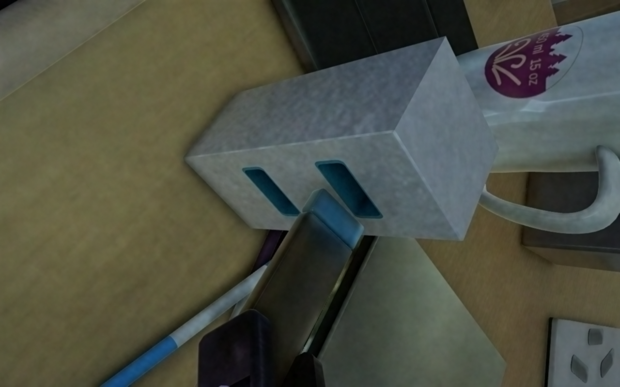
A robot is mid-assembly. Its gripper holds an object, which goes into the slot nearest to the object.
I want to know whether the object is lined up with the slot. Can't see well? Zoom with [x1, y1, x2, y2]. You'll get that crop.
[200, 100, 440, 340]
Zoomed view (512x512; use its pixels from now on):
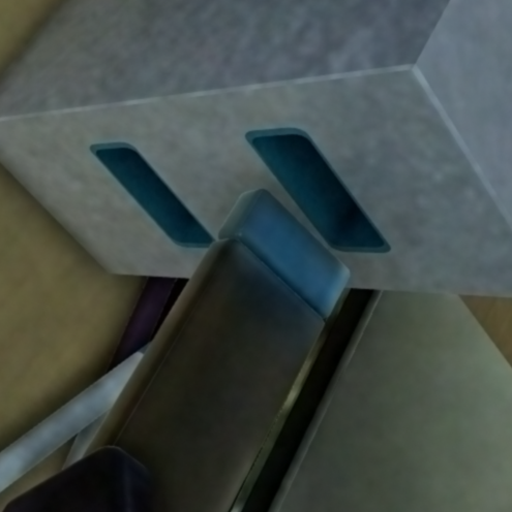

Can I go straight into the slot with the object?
No. Twist the object 11.2° clockwise, as seen from its back end. Then push it straight in.

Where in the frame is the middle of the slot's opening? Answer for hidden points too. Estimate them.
(319, 193)

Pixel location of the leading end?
(299, 231)

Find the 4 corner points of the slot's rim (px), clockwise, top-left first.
(247, 137), (304, 133), (388, 247), (332, 246)

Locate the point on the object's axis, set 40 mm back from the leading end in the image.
(186, 432)

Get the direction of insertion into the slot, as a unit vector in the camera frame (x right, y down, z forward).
[0.46, -0.75, 0.47]

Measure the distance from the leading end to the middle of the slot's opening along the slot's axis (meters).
0.0085 m

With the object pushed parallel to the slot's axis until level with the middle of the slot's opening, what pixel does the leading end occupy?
(319, 193)
